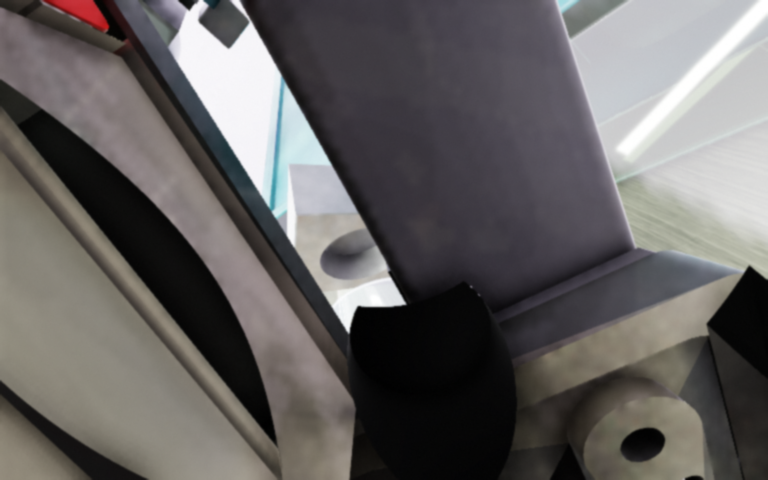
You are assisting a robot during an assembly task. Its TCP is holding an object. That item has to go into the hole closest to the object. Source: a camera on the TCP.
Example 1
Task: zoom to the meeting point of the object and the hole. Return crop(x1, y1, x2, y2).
crop(260, 150, 490, 380)
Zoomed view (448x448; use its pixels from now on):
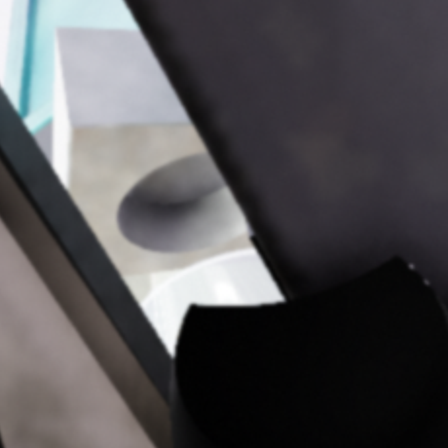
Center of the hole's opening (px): (201,206)
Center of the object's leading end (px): (228,300)
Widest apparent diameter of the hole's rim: 168 px
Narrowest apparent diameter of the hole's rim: 94 px
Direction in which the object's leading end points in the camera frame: [-0.28, -0.75, 0.60]
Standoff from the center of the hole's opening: 30.0 mm
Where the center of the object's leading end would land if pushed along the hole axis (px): (194,187)

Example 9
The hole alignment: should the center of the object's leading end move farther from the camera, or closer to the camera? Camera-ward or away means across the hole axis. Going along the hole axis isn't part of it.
Farther

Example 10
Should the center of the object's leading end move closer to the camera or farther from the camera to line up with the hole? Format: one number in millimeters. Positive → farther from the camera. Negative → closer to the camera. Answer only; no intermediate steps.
+8.7
